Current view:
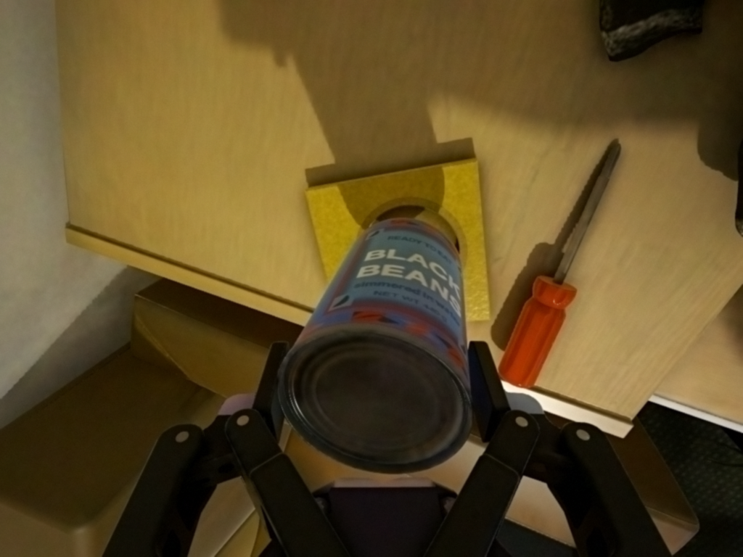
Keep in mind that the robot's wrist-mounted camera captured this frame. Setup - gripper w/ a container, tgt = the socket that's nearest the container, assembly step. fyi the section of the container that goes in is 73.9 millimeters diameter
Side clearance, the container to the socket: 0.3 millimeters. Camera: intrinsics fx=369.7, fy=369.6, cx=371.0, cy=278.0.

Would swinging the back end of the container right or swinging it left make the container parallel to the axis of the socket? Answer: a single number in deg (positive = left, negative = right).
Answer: 2
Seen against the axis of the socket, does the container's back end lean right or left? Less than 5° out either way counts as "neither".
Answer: neither
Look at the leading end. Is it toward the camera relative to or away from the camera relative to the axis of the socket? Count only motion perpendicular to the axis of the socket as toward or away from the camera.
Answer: toward
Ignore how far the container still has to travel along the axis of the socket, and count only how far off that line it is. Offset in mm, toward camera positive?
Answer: 4.3 mm
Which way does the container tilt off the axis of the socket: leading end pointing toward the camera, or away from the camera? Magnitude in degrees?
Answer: 5° toward
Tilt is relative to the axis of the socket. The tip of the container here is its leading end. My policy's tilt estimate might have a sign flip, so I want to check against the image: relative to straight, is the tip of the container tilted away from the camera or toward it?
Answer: The tip is tilted toward the camera.
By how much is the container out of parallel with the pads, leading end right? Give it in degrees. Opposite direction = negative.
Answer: 11
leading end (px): [403, 272]
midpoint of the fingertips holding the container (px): [379, 340]
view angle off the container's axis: 28°
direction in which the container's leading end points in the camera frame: [0.19, -0.47, 0.86]
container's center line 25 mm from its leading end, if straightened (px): [398, 288]
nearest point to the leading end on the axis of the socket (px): [401, 278]
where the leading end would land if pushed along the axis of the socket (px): [411, 248]
